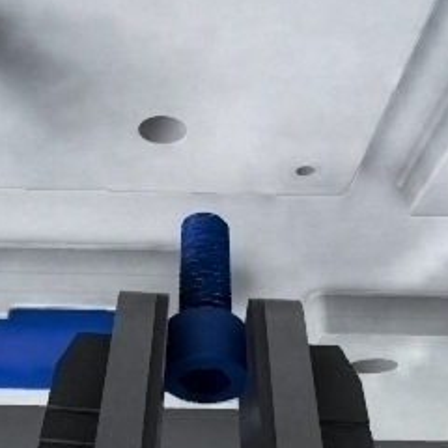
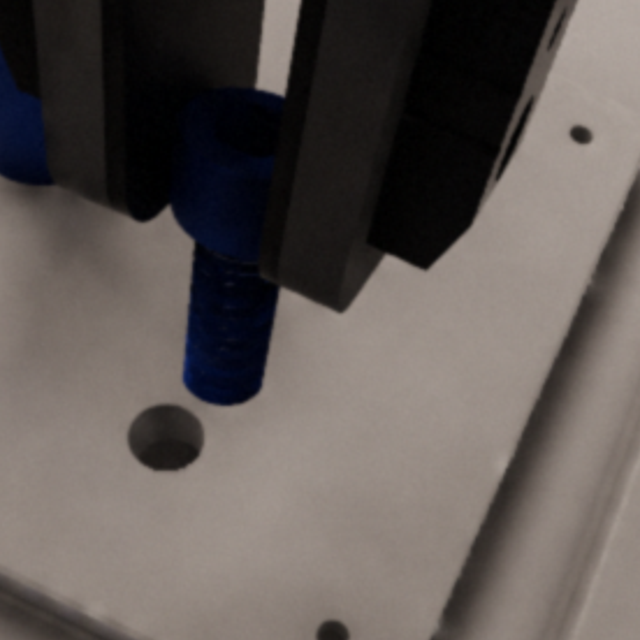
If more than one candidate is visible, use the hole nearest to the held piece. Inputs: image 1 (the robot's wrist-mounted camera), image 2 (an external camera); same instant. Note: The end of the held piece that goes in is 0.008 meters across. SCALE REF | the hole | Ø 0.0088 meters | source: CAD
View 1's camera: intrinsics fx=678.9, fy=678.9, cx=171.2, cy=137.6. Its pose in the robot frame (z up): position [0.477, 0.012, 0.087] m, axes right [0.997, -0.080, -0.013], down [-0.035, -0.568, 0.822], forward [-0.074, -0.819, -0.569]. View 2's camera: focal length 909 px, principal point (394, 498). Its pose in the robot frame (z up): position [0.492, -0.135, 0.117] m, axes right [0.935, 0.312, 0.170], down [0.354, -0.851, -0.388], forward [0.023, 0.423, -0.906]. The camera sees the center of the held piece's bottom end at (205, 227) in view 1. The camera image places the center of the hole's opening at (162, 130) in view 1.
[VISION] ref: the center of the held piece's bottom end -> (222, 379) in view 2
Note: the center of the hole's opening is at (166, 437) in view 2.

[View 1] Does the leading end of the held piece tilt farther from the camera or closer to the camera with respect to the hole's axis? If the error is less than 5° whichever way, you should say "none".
farther
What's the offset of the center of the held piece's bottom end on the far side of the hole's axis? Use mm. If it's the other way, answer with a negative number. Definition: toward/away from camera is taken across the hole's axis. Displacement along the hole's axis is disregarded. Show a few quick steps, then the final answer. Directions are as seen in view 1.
View 1: leading end at (205, 227), hole at (162, 130)
View 2: leading end at (222, 379), hole at (166, 437)
Let g be the gap along the axis, d the offset away from view 1's camera, and s the offset to the right in view 1
s ≈ 7.5 mm
In view 1 it looks 16.1 mm out along the axis: 0.82 g + 0.58 d - 0.02 s = 16.1
In view 2 it looks 5.3 mm out along the axis: 0.45 g - 0.74 d - 0.5 s = 5.3
Solving: g = 19.9 mm, d = -0.1 mm
Answer: -0.1
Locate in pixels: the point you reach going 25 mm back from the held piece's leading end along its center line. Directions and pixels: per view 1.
(205, 360)
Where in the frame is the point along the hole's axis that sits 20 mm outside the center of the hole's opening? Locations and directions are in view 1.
(160, 227)
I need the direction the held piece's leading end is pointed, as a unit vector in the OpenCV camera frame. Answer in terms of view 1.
[0.04, -0.65, 0.76]
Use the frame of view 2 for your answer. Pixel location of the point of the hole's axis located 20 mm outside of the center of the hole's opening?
(155, 349)
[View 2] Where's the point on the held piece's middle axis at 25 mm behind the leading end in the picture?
(252, 165)
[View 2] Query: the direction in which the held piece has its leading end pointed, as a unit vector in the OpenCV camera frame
[-0.24, 0.59, 0.77]
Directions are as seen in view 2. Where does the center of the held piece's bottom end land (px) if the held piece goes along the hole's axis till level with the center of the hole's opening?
(223, 462)
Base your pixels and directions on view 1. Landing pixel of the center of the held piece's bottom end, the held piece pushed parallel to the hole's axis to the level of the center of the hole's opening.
(203, 130)
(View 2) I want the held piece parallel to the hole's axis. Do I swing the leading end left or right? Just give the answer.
right
